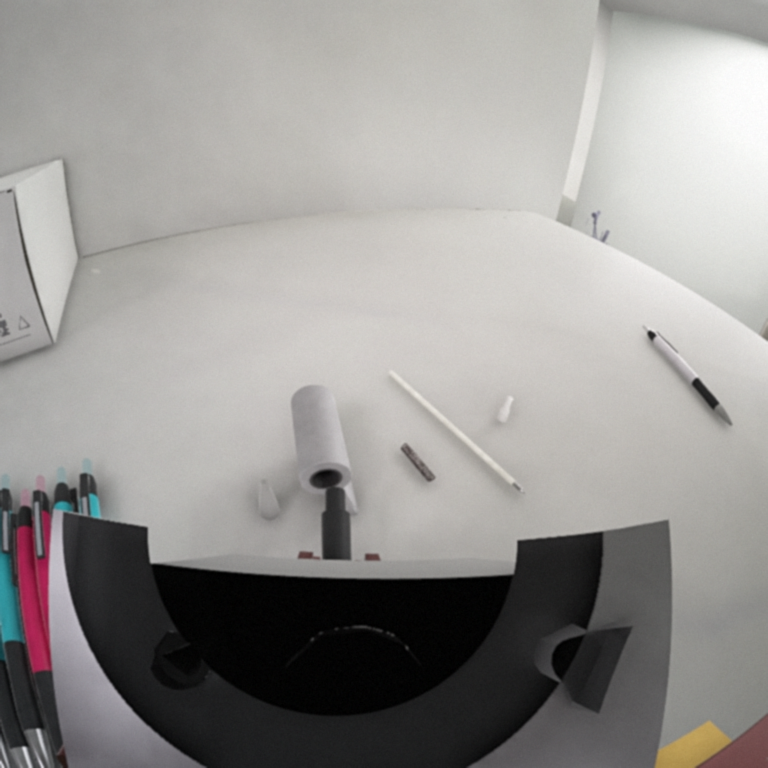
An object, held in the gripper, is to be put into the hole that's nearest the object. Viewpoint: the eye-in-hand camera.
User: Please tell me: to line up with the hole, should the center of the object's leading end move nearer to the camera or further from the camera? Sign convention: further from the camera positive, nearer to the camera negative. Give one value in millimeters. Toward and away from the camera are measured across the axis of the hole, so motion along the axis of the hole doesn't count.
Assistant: 5.5

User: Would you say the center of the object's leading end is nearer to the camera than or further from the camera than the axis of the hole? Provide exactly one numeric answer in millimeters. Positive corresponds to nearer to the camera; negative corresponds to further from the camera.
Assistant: 5.5

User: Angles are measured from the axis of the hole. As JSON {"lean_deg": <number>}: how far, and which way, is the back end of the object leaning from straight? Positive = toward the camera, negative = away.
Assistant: {"lean_deg": -4}

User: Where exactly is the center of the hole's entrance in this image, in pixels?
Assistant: (326, 479)

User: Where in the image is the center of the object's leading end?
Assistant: (335, 492)

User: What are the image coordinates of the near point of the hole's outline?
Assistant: (324, 470)

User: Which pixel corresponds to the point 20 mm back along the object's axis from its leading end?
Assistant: (336, 546)

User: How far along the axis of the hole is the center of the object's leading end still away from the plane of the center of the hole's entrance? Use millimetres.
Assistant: 10.3 mm

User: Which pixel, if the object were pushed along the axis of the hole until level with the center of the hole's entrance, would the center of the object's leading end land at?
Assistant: (330, 468)
